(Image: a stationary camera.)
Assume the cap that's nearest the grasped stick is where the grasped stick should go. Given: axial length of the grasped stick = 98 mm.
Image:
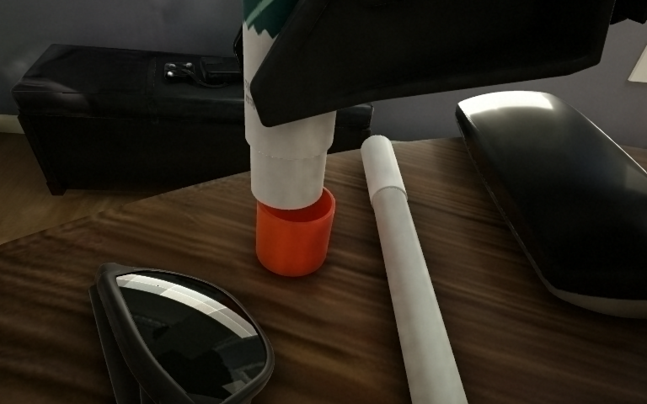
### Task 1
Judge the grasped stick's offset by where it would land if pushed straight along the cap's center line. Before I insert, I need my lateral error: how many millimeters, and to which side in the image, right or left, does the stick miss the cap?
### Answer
3.6 mm, left
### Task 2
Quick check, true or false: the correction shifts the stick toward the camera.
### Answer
False
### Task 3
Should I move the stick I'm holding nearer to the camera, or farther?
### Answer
I should move it farther.
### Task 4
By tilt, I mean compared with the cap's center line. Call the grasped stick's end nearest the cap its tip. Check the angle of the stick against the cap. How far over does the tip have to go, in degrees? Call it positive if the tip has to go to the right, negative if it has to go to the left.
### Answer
-2°
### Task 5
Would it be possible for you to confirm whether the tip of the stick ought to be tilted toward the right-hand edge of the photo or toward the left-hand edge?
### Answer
It ought to be tilted toward the left-hand edge.
